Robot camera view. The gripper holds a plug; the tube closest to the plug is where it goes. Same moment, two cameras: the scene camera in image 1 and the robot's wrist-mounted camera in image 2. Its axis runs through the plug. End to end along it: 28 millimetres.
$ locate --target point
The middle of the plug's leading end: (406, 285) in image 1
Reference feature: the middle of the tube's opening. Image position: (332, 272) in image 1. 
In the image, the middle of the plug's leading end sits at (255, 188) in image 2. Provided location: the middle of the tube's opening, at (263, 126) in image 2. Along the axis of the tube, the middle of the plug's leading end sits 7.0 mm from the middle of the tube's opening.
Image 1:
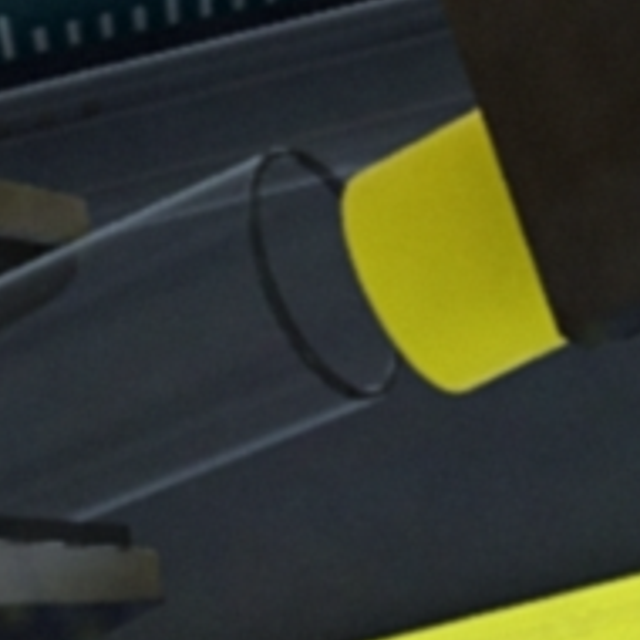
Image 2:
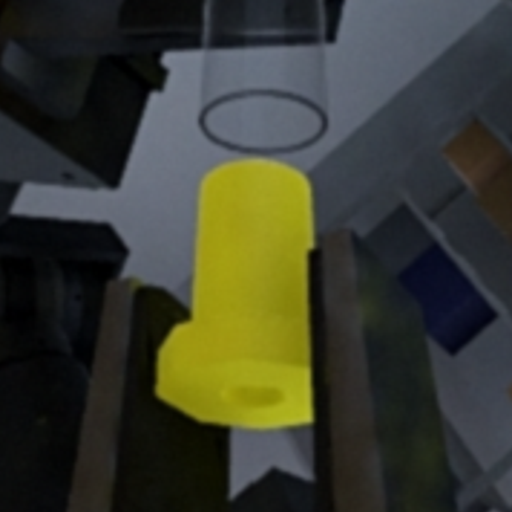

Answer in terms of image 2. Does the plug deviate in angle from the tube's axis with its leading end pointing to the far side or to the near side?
Far side
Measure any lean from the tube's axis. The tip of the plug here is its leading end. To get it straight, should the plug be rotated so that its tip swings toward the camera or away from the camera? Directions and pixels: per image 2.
Toward the camera
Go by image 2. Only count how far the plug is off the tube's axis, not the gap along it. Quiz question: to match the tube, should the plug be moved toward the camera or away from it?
Toward it
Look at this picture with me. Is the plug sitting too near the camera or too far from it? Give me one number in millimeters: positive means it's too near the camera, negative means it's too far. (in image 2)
-5.6 mm
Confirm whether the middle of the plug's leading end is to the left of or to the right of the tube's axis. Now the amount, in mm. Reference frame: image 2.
1.0 mm left
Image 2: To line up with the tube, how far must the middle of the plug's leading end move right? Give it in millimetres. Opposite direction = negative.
1.0
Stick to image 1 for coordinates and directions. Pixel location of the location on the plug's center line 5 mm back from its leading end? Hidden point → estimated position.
(469, 252)
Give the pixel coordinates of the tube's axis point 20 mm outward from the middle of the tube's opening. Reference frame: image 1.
(583, 162)
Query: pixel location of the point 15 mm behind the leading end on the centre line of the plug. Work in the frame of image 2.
(254, 289)
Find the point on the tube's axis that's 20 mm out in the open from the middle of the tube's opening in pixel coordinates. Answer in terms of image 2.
(261, 264)
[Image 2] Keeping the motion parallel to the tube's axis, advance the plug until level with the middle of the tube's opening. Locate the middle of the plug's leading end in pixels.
(256, 143)
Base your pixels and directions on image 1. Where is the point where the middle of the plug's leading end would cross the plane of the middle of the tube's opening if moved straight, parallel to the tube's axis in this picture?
(319, 322)
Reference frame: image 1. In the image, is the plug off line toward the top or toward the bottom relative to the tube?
Toward the bottom
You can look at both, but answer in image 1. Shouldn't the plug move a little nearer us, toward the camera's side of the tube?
No
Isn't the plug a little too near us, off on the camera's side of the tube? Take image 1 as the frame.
Yes
